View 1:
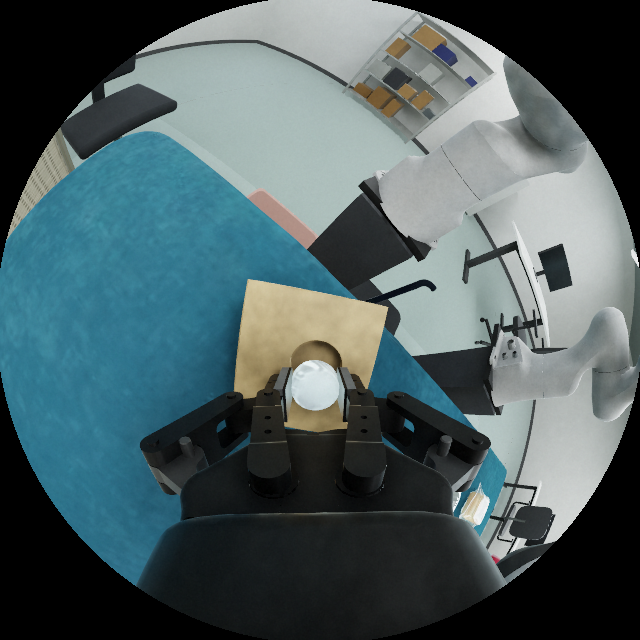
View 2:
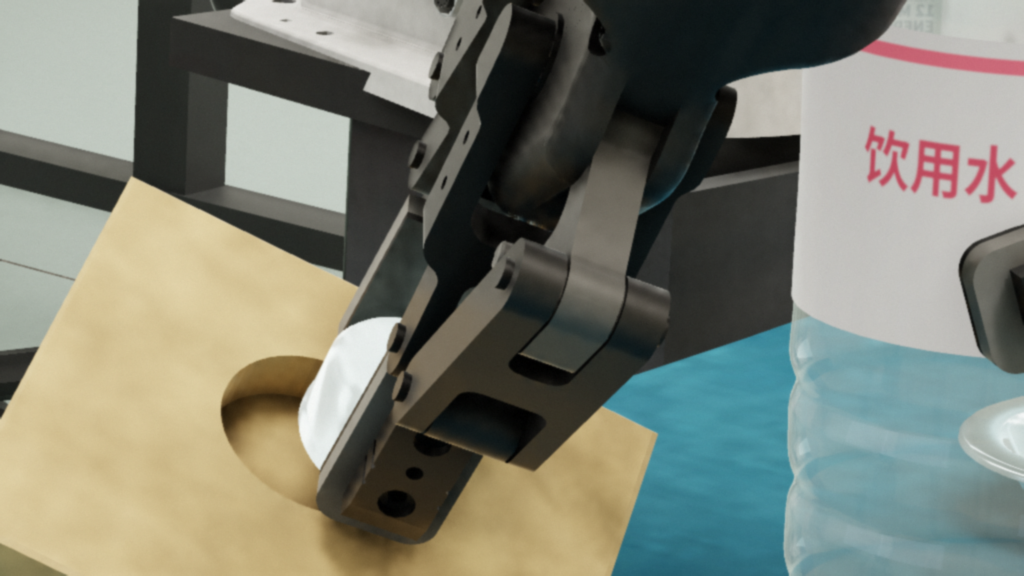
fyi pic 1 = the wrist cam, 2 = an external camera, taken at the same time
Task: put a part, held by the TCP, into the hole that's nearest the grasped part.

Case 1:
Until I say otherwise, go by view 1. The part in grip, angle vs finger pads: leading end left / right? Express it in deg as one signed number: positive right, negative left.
1
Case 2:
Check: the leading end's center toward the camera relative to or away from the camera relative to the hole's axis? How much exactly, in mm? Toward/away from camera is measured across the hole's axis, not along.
away, 10.4 mm
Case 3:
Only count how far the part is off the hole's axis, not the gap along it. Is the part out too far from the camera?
Yes
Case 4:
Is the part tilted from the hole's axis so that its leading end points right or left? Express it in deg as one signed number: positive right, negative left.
0
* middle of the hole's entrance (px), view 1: (315,365)
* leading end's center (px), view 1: (314,380)
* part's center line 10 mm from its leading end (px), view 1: (314,386)
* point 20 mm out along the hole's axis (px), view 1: (316,376)
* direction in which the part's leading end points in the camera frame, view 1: [-0.02, -0.14, 0.99]
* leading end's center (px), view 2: (381,443)
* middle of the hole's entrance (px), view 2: (320,434)
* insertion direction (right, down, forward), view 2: [-0.38, 0.68, 0.62]
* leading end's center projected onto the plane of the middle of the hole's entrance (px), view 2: (375,455)
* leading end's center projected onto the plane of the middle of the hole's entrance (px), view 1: (314,379)
